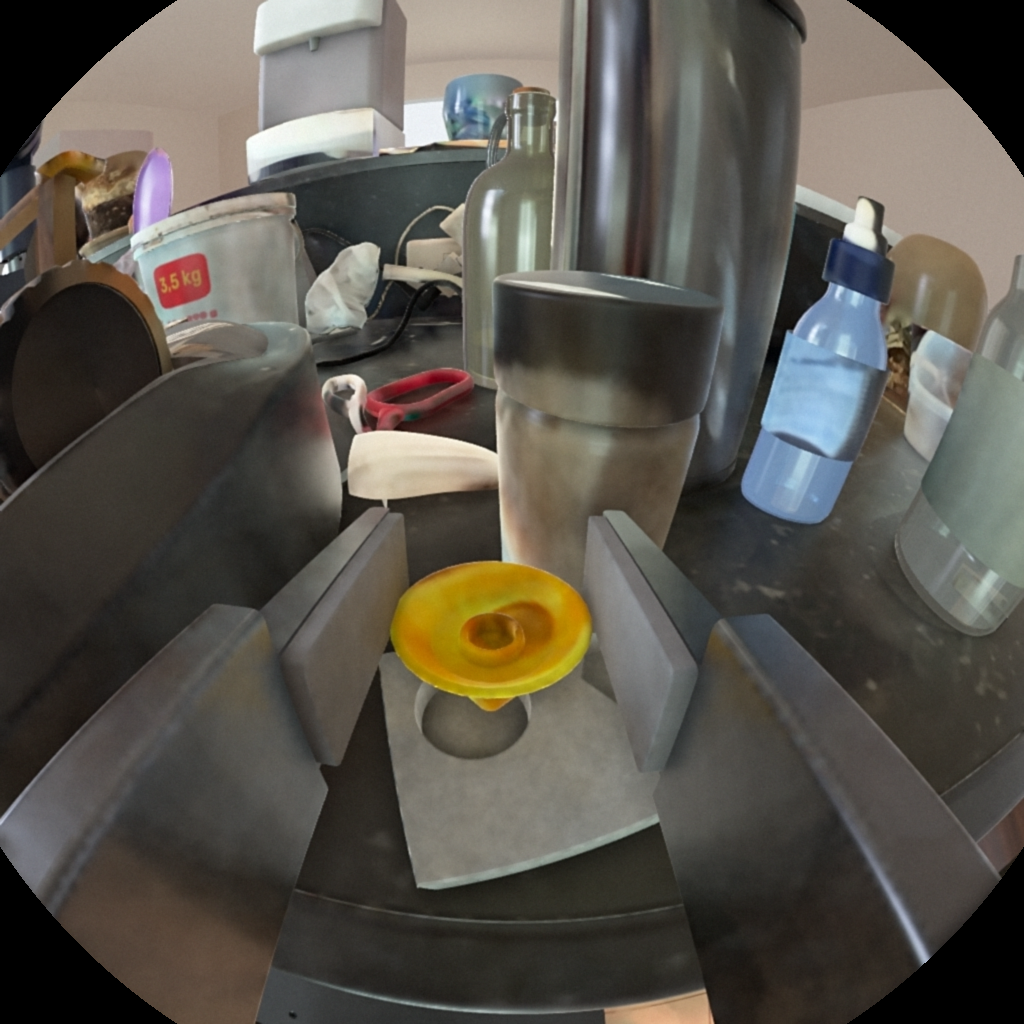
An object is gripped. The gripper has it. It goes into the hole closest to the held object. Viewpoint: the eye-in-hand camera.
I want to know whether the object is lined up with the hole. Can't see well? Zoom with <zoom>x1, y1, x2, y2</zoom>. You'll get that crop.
<zoom>370, 580, 630, 840</zoom>
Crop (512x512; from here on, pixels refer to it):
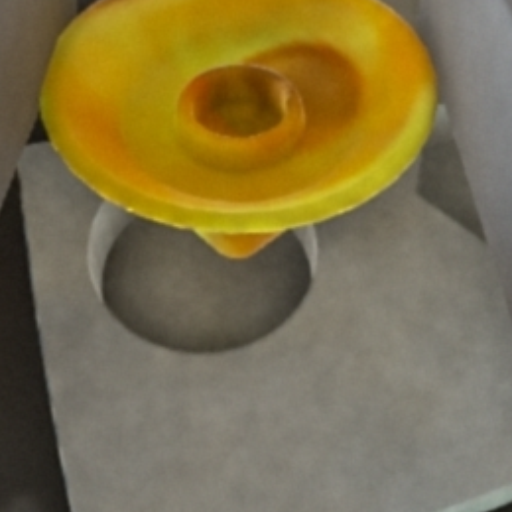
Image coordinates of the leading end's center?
[240, 190]
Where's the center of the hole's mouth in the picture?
[201, 247]
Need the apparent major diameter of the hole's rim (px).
230 px
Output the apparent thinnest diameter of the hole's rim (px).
200 px
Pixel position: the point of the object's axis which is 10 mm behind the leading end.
[239, 123]
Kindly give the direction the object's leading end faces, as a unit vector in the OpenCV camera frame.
[-0.02, 0.89, 0.45]
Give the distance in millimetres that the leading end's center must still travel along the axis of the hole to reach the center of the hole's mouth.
9.7 mm
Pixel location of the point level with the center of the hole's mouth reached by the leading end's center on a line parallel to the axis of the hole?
[241, 230]
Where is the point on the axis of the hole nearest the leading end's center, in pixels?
[196, 208]
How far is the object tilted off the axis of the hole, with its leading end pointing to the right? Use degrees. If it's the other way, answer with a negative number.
-1
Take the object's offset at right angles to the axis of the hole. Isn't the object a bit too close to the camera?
No
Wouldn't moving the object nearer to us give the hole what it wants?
Yes
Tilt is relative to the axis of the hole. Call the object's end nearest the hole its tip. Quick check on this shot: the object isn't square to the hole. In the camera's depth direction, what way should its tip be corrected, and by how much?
Away from the camera, 11°
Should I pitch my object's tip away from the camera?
Yes.
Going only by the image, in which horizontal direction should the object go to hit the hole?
Leftward
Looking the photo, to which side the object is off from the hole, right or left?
Right
